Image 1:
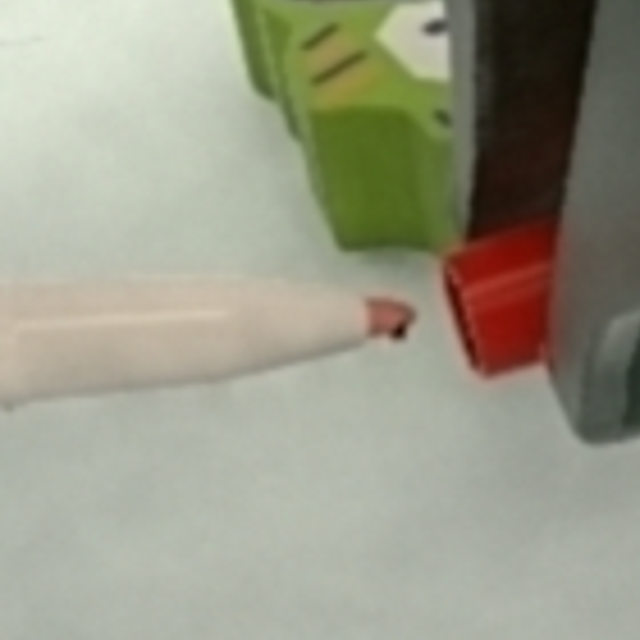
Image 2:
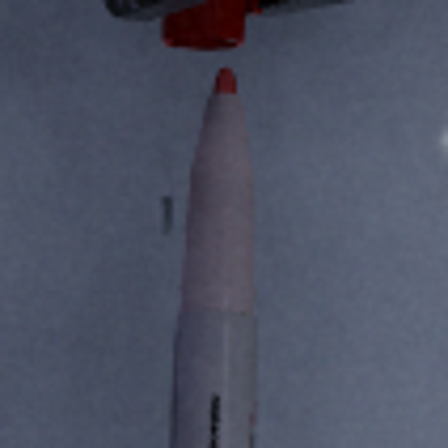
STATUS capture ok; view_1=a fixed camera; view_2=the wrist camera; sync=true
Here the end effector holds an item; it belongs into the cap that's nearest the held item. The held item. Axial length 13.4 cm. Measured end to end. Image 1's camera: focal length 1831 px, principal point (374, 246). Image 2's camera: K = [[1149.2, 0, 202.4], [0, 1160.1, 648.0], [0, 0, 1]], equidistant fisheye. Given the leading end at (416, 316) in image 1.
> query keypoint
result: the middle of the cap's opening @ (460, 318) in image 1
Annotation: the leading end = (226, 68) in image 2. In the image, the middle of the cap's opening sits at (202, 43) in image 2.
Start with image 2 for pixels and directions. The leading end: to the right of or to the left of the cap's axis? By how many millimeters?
right, 3.0 mm

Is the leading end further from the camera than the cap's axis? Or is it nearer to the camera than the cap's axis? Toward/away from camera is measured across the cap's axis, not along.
nearer

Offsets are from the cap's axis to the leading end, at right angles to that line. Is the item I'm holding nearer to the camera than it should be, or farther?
It's nearer than it should be.

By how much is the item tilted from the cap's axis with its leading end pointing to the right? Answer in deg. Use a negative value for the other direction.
0

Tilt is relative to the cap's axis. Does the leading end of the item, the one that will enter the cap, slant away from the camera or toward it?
away

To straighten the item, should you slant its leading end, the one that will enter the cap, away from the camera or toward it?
toward
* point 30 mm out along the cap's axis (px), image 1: (86, 433)
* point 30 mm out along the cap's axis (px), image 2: (195, 271)
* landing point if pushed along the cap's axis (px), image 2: (227, 39)
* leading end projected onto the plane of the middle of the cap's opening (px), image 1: (464, 301)

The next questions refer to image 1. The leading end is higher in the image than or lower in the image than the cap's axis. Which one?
higher
